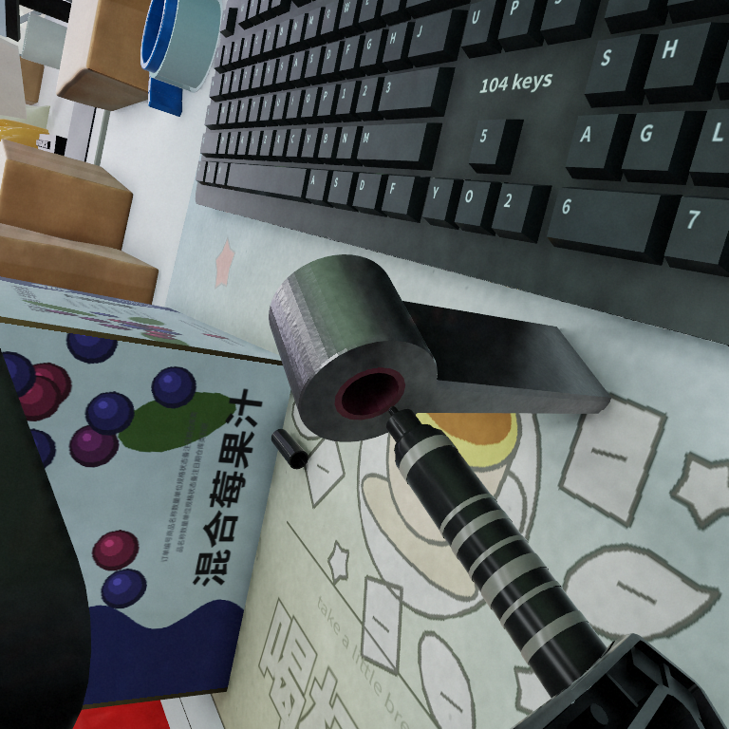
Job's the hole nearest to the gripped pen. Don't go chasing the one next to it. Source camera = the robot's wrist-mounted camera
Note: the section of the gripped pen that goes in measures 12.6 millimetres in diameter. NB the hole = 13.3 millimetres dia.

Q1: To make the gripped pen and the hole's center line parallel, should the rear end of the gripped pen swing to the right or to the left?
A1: left

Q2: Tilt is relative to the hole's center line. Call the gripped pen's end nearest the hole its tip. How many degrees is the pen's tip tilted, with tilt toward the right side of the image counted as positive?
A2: -9°

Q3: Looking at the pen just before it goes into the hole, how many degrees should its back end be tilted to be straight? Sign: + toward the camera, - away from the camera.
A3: +3°

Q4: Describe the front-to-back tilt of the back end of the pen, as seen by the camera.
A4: Leaning away from the camera

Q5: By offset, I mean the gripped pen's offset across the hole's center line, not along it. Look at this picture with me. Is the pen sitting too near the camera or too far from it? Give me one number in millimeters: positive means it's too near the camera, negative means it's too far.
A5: -3.8 mm

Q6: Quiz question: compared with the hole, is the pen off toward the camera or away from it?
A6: Away from it

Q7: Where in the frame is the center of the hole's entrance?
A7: (370, 394)

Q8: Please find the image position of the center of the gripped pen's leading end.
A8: (390, 407)

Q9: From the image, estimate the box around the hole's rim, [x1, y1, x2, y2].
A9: [341, 372, 398, 415]

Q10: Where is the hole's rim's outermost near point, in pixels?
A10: (362, 376)

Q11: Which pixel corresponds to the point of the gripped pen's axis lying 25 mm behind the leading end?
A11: (450, 492)

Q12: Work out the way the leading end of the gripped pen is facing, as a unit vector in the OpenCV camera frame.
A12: [-0.46, -0.64, 0.62]

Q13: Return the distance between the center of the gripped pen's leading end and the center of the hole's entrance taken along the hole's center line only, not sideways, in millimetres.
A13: 2.7 mm

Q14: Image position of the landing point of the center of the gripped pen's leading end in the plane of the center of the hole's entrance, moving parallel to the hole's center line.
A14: (386, 398)
